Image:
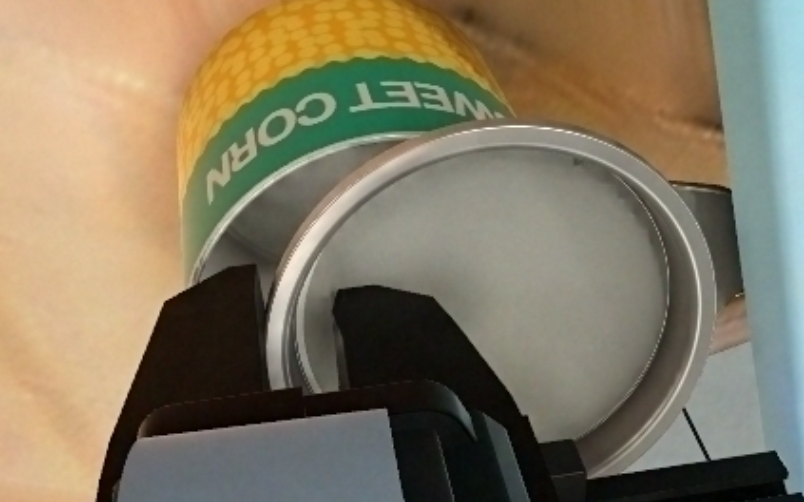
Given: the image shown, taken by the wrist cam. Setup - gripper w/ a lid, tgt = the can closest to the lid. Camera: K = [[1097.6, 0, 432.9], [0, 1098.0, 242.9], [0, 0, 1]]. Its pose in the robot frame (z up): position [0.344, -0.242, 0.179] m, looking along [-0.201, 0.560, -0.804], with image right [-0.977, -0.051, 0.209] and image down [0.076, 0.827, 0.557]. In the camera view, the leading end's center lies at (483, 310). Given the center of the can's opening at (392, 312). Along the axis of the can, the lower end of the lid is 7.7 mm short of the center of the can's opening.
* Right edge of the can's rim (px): (577, 247)
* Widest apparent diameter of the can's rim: 393 px
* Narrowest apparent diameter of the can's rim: 305 px
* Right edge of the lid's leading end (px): (665, 247)
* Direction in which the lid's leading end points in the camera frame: [-0.16, -0.43, 0.89]
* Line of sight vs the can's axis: 39 degrees
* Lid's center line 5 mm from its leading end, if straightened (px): (492, 332)
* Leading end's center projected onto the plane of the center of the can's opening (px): (470, 279)
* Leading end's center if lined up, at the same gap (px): (402, 345)
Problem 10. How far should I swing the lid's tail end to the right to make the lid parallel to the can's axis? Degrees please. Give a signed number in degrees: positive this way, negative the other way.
0
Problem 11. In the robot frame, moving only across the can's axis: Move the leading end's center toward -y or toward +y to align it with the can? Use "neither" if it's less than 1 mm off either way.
+y
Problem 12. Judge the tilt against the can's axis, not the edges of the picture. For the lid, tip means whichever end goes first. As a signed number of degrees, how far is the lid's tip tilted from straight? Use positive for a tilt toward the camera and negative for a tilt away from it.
-9°
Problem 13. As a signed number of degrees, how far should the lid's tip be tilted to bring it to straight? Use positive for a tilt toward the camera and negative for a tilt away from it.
+9°
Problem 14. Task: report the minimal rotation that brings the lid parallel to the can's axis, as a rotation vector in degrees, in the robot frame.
[-8, -3, 0]
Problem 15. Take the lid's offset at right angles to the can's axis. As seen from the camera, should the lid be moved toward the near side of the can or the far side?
far
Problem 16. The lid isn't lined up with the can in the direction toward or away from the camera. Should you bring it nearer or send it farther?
Farther
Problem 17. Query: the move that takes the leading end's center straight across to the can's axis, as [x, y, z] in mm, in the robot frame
[11.5, 4.9, 0.0]
